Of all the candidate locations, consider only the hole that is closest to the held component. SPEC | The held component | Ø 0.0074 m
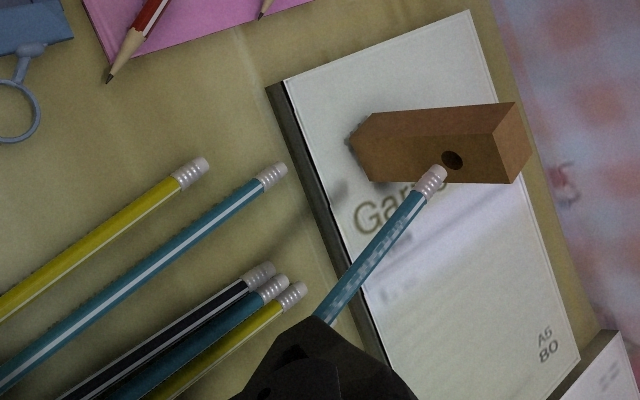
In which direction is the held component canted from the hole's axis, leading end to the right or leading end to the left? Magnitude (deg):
1° right

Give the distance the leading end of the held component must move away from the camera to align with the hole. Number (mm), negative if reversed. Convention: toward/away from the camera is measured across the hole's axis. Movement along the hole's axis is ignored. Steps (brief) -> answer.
Leading end at (440, 170), hole at (451, 160)
Gap along the axis ≈ 11.6 mm
Pushed straight in, it lands at (454, 151)
Its miss has a component of 8.8 px nearer to the camera
Scale that way ≈ 1.84 px/mm
Offset = 8.8 / 1.84 = 4.8 mm
=> +4.8

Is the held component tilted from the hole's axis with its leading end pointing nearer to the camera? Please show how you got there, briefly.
If it were straight, the held component would be seen about 49° from end-on
It's seen about 54° from end-on
Its back end leans 54 - 49 = 5° further from the camera, so its leading end points nearer to the camera
=> Yes
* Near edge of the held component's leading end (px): (443, 165)
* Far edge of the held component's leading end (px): (436, 174)
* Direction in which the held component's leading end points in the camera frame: [0.59, -0.66, 0.46]
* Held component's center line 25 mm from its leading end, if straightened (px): (406, 213)
